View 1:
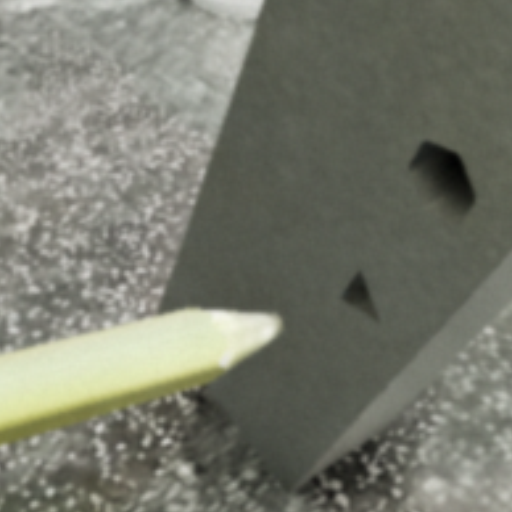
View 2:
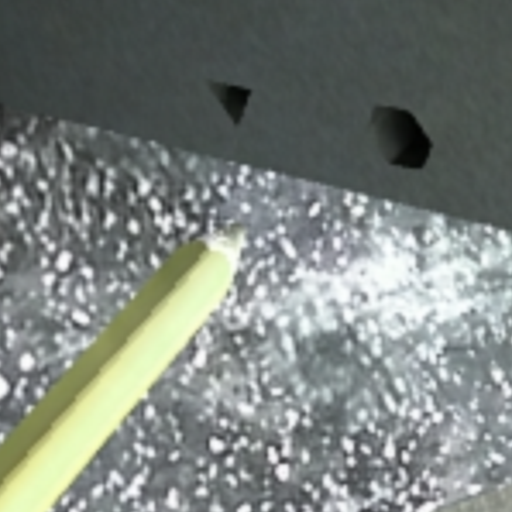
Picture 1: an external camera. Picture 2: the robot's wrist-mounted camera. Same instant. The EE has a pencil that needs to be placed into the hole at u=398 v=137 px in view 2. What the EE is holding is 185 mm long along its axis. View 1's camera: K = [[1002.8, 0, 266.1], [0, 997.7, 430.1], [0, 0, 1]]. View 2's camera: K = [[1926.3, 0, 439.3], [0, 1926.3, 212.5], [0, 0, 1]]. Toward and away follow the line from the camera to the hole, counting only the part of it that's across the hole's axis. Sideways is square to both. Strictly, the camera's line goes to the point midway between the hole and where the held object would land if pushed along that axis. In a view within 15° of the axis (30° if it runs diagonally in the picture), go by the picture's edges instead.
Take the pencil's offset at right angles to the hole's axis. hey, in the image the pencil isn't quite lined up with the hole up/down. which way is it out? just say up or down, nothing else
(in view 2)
up
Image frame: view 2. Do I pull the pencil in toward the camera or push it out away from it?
Pull it in toward the camera, 8.6 mm.
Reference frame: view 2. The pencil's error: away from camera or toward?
Away from the camera.
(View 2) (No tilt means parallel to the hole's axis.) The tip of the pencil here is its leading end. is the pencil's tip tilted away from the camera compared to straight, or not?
yes
